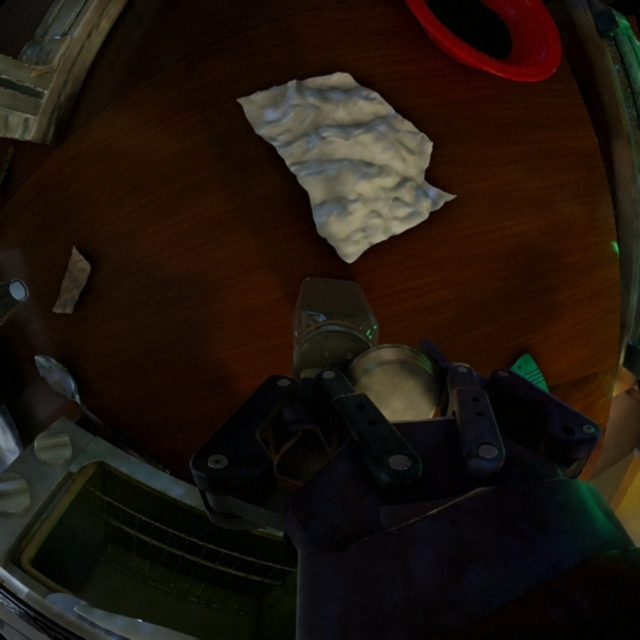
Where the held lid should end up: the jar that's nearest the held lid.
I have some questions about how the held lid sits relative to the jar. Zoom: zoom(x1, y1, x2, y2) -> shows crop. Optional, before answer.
zoom(220, 220, 540, 540)
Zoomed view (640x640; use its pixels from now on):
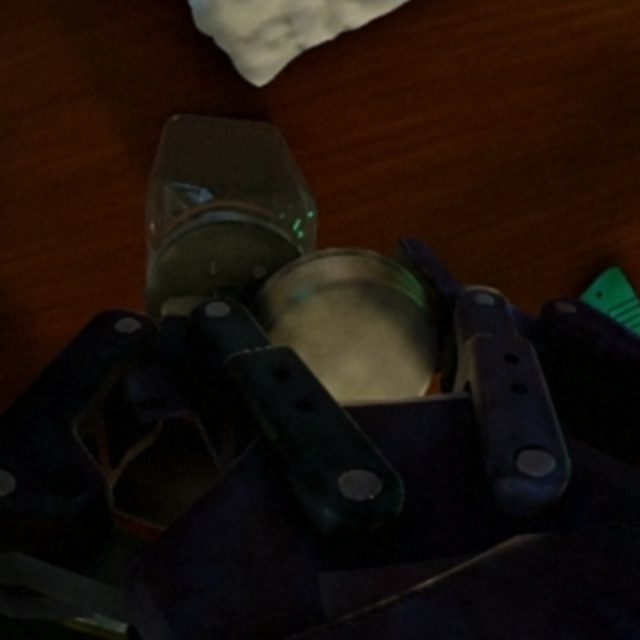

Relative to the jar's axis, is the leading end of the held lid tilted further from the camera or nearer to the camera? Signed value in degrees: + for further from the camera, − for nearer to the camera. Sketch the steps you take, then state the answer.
If it were straight, the held lid would be seen about 33° from end-on
It's seen about 37° from end-on
Its back end leans 37 - 33 = 4° further from the camera, so its leading end points nearer to the camera
Final answer: -4

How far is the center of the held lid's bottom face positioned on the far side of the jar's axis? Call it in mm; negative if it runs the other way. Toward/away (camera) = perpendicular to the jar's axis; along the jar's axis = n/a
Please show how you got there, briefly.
Leading end at [339, 336], jar at [233, 309]
Gap along the axis ≈ 2.5 mm
Pushed straight on, it lands at [337, 331]
Its miss has a component of 51.6 px further from the camera
Scale that way ≈ 3.69 px/mm
Offset = 51.6 / 3.69 = 14.0 mm
Final answer: 14.0

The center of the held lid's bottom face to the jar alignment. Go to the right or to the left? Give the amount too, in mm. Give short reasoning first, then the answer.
Leading end at [339, 336], jar at [233, 309]
Gap along the axis ≈ 2.5 mm
Pushed straight on, it lands at [337, 331]
Its miss has a component of 93.5 px to the right
Scale that way ≈ 4.29 px/mm
Offset = 93.5 / 4.29 = 21.8 mm
Final answer: Left, 21.8 mm

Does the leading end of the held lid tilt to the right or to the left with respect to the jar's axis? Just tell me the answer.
Right

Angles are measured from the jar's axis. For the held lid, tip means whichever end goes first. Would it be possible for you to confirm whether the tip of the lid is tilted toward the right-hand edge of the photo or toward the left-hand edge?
It is tilted toward the right-hand edge.
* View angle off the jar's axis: 28°
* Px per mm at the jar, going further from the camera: 3.9
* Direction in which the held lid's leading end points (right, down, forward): [0.00, -0.38, 0.93]
